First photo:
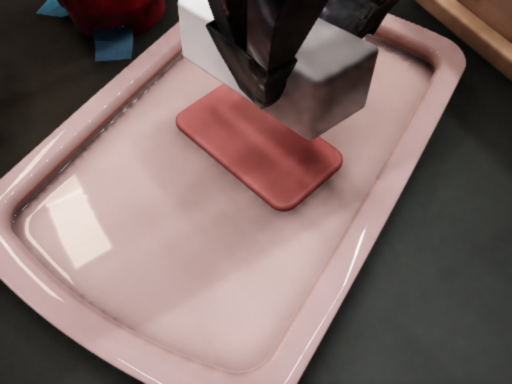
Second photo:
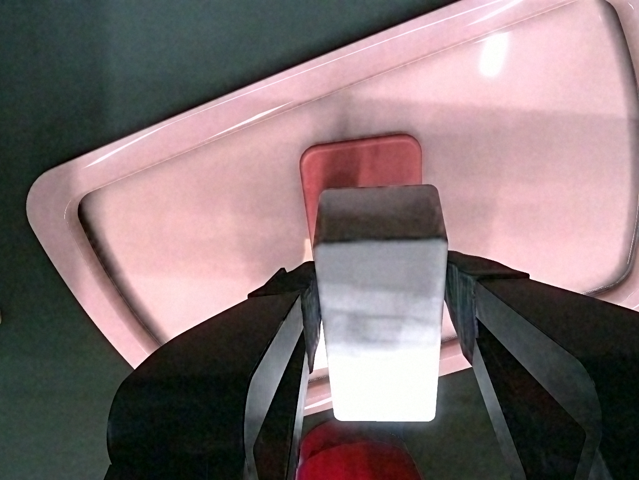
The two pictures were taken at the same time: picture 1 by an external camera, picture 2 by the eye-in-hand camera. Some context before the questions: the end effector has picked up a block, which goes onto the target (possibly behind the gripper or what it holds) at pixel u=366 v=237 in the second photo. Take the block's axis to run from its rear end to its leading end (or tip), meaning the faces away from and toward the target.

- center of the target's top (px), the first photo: [256, 136]
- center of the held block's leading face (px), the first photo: [268, 82]
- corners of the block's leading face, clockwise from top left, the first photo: [182, 59], [237, 35], [364, 109], [309, 144]
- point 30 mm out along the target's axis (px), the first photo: [254, 87]
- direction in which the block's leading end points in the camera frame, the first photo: [-0.02, 0.68, 0.73]
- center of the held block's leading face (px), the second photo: [380, 282]
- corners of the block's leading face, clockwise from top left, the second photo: [321, 186], [435, 181], [426, 357], [339, 357]
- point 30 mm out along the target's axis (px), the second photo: [379, 287]
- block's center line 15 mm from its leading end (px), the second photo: [381, 318]
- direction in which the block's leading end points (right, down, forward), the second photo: [0.07, -0.62, 0.78]
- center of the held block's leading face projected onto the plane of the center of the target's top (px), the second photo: [364, 220]
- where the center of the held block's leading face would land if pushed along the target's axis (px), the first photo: [268, 144]
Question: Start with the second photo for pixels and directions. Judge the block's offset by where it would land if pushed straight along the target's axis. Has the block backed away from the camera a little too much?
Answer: No
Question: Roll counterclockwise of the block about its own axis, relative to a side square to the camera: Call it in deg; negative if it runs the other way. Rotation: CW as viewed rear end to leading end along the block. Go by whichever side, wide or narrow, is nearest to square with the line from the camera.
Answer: 0
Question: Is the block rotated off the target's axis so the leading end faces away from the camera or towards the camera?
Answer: towards
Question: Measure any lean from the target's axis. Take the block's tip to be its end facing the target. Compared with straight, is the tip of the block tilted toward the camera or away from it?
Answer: The tip is tilted 3° toward the camera.
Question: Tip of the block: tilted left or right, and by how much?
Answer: Right by 8°
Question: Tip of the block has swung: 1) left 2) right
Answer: 2
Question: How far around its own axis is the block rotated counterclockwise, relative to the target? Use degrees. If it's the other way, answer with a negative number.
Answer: -1
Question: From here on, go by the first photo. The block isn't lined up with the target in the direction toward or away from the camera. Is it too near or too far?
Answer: Too near
